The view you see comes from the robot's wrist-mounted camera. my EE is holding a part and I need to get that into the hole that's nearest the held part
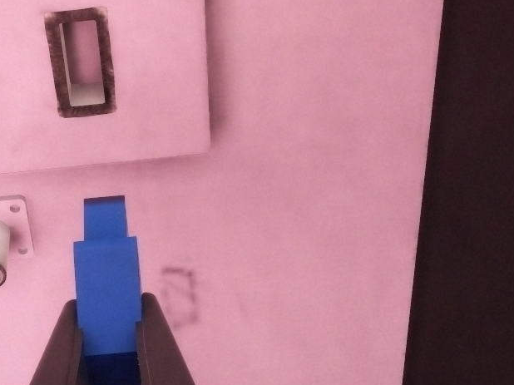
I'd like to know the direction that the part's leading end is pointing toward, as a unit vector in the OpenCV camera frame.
[-0.06, -0.63, 0.78]

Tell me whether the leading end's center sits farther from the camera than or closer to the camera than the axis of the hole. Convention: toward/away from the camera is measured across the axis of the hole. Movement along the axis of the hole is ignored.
Farther

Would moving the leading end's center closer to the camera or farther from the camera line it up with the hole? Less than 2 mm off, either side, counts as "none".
Closer

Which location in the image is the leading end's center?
(109, 237)

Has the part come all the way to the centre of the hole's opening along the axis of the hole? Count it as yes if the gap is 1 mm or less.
No

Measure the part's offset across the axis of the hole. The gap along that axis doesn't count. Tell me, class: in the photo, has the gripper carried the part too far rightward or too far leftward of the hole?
It has carried it too far rightward.

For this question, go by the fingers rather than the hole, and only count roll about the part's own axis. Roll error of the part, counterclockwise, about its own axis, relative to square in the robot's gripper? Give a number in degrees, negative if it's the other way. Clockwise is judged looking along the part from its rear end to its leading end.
-1

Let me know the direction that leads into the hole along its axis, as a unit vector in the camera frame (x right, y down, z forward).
[-0.06, -0.52, 0.85]

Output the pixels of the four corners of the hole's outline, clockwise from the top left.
(58, 23), (96, 19), (105, 105), (69, 108)

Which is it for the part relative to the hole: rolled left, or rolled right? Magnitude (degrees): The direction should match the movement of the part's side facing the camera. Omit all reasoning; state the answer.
0°

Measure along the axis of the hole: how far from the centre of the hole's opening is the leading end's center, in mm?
43.9 mm

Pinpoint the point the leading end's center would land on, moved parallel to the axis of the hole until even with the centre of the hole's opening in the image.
(101, 102)

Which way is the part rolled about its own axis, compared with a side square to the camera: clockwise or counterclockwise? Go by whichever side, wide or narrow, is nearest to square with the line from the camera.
Counterclockwise

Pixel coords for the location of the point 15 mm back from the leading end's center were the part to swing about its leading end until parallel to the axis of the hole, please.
(112, 300)

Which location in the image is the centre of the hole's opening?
(82, 65)

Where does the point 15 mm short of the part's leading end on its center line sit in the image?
(112, 310)

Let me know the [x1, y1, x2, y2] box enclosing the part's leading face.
[83, 194, 132, 277]

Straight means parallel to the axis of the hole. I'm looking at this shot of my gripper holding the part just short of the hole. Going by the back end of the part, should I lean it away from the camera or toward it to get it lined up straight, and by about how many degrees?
Toward the camera, 7°

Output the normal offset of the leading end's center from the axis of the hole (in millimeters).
9.4
